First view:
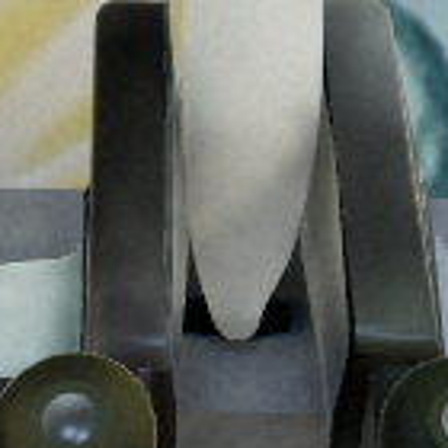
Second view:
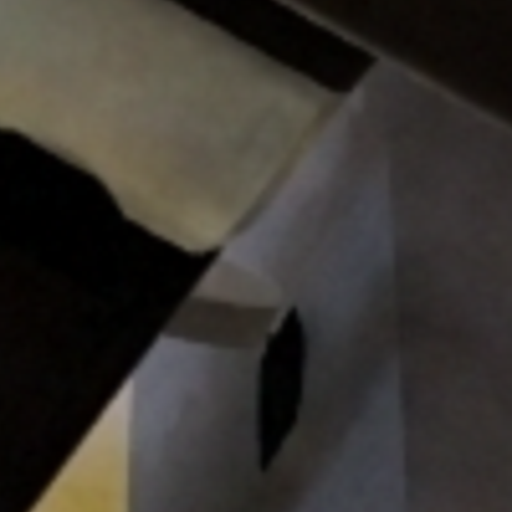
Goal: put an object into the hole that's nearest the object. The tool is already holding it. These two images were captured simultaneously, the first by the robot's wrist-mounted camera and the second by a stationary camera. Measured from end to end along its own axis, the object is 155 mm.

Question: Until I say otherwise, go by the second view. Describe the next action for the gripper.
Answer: Swing the object's back end 4 deg toward the top of the picture and 3 deg nearer to the camera, pivoting on its leading end. Shift the object 2.4 mm toward the bottom of the picture and 0.9 mm further from the camera. Then slide it straight in.
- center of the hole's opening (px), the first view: (232, 319)
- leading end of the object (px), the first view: (235, 329)
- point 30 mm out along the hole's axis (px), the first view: (241, 102)
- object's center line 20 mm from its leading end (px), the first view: (245, 173)
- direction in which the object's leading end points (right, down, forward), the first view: [-0.01, 0.85, 0.53]
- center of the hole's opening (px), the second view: (281, 382)
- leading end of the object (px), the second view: (271, 320)
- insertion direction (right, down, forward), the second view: [0.91, 0.42, 0.03]
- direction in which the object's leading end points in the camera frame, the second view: [0.94, 0.35, -0.03]
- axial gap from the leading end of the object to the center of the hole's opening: 1.9 mm
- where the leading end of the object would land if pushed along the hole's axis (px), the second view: (308, 337)
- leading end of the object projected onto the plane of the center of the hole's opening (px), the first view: (235, 341)
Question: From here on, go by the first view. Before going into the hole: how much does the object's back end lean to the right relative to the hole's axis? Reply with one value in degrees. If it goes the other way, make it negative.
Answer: 1
